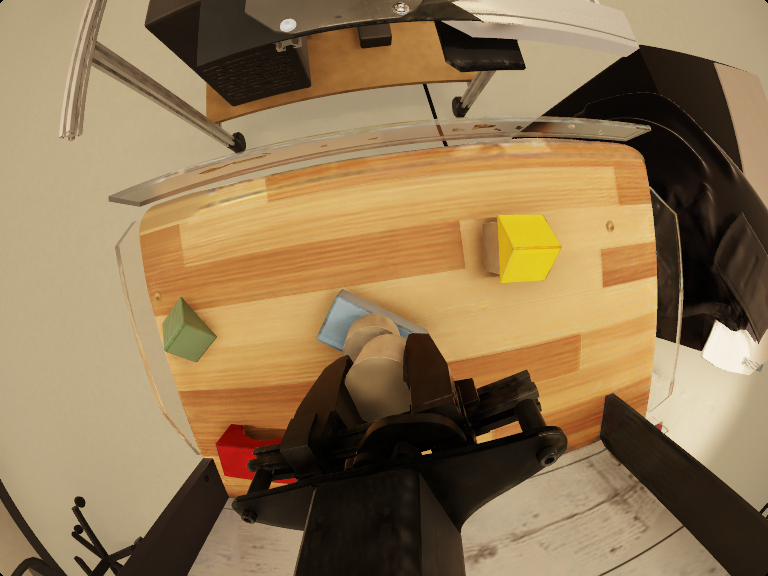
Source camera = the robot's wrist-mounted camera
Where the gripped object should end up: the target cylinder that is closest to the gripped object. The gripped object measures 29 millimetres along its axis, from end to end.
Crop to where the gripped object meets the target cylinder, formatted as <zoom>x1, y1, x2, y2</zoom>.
<zoom>280, 250, 460, 430</zoom>
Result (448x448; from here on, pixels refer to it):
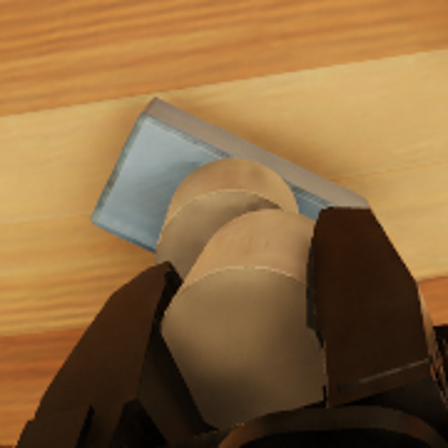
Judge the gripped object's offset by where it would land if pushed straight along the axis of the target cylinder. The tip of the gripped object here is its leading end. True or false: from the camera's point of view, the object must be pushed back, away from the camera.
False
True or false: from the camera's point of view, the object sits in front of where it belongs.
False
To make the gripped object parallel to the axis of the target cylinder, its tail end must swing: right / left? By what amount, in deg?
9.1° right
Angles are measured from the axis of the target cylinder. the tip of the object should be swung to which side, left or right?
left
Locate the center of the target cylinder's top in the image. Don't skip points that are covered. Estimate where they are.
(232, 265)
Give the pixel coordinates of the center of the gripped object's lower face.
(275, 284)
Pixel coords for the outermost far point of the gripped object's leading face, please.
(278, 355)
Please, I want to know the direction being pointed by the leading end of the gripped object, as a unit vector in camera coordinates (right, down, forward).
[0.14, -0.14, 0.98]
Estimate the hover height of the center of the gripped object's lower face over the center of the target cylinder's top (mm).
6
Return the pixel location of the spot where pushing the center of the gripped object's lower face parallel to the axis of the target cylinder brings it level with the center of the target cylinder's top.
(274, 273)
